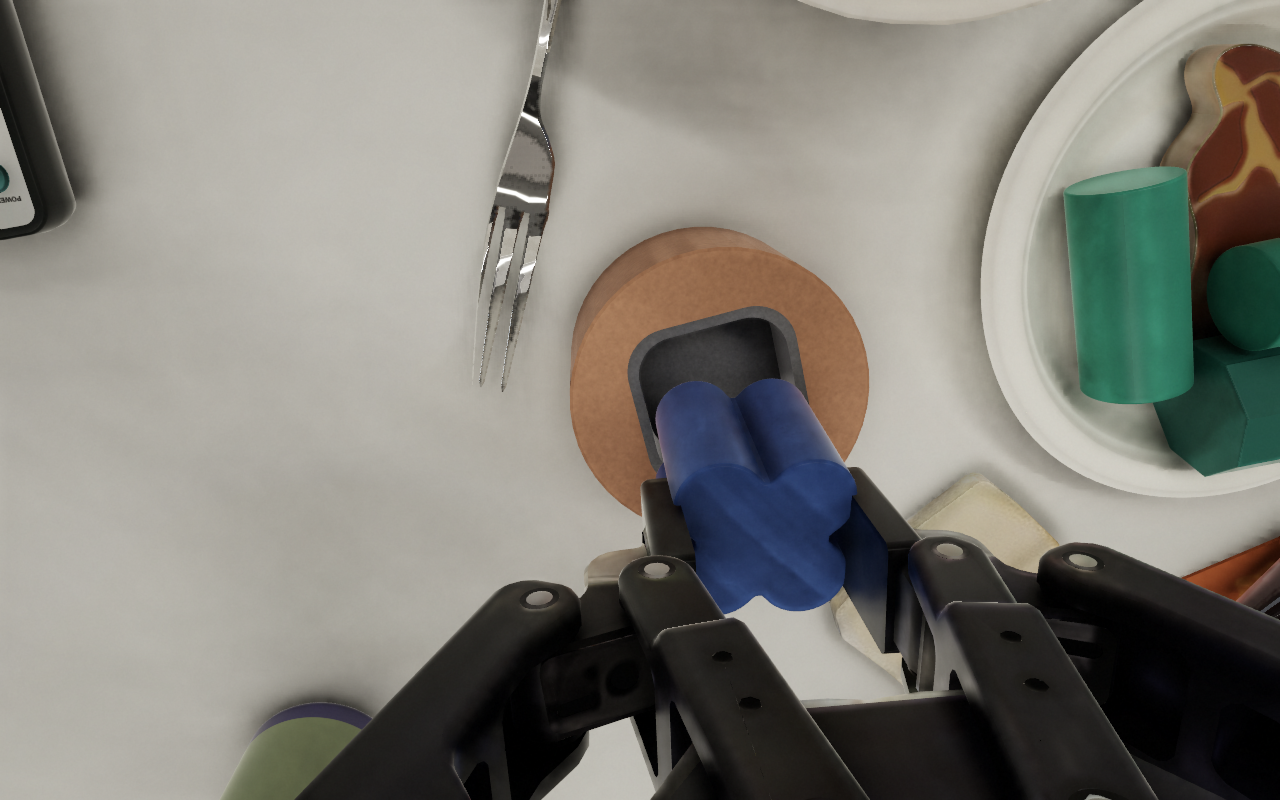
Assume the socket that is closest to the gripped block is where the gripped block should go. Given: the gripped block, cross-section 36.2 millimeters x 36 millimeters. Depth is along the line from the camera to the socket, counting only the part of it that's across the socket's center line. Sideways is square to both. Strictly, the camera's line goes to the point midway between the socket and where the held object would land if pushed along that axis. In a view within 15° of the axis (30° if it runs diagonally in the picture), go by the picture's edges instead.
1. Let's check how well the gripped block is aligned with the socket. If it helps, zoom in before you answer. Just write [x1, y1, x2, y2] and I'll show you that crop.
[580, 240, 930, 590]
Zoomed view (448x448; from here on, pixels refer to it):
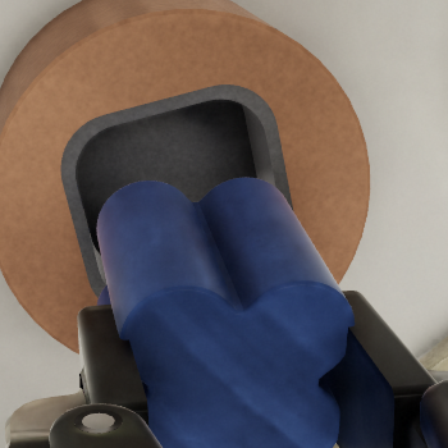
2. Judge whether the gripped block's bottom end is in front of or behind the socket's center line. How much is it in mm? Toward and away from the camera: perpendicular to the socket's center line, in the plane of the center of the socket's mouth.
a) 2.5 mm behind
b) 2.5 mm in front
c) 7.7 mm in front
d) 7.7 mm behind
d
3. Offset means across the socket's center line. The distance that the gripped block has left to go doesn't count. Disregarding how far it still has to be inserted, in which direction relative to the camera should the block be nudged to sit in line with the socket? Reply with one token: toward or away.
toward
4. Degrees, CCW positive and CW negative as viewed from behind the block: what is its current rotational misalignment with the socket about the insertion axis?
-14°
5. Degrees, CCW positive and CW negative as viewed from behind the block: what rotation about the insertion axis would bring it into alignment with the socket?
14°
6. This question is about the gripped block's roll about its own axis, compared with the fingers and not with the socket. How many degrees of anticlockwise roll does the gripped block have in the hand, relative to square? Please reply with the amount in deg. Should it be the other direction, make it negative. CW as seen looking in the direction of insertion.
-2
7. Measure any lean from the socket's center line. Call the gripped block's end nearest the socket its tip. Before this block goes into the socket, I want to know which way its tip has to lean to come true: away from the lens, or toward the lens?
Away from the lens
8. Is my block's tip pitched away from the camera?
No.
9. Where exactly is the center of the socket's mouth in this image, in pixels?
(181, 204)
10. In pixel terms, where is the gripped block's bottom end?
(190, 265)
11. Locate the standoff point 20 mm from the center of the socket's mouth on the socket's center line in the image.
(200, 240)
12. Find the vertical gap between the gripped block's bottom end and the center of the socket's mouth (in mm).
10.6 mm
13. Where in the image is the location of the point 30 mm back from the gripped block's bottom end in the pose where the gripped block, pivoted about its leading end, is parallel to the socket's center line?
(223, 335)
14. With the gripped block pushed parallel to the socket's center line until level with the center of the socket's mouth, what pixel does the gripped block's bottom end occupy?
(181, 244)
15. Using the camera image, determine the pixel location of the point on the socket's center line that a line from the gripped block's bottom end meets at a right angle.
(190, 222)
